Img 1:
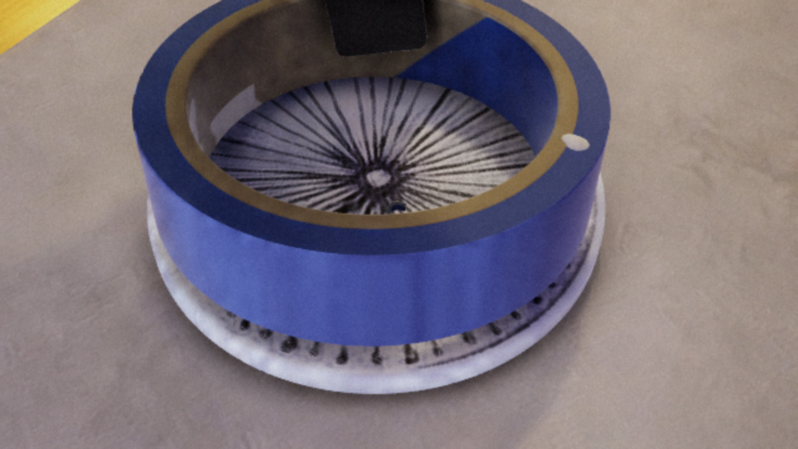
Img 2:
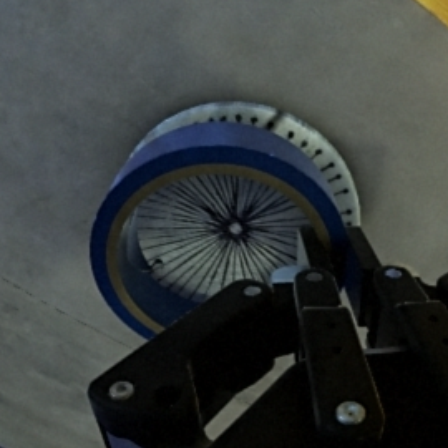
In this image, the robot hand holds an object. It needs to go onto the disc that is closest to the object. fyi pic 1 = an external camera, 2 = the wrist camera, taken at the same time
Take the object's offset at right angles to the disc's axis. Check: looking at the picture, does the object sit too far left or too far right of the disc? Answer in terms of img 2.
Too far left
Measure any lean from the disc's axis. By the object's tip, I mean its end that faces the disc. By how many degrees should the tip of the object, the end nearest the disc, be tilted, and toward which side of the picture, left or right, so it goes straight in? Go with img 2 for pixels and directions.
6° to the right
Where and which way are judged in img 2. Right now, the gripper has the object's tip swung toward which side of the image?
Left
